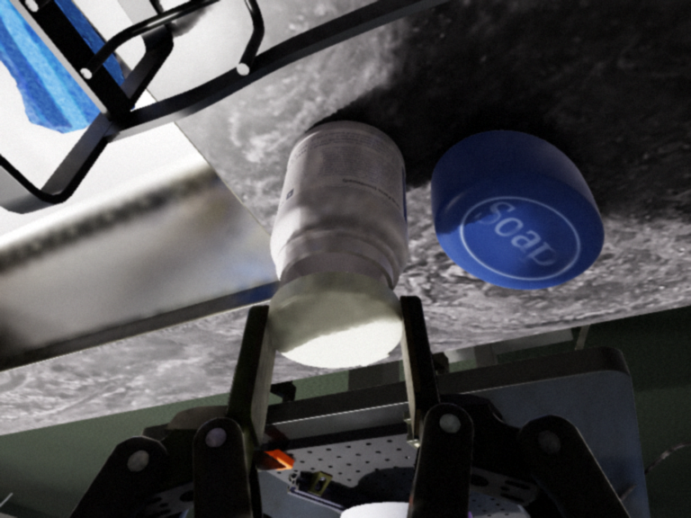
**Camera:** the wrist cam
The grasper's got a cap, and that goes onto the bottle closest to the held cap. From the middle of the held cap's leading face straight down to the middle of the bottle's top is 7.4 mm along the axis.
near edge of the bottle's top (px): (339, 249)
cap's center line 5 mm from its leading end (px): (335, 327)
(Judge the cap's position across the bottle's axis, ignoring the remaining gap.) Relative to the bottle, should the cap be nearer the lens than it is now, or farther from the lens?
Nearer
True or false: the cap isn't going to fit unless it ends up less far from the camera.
True
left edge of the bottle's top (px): (279, 282)
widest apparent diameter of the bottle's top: 113 px
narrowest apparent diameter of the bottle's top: 71 px
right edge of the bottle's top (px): (392, 293)
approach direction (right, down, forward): [0.06, -0.74, 0.67]
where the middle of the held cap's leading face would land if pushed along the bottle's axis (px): (336, 296)
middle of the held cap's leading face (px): (334, 314)
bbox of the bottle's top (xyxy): [279, 249, 393, 320]
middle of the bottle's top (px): (336, 287)
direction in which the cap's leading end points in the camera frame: [-0.02, -0.74, 0.68]
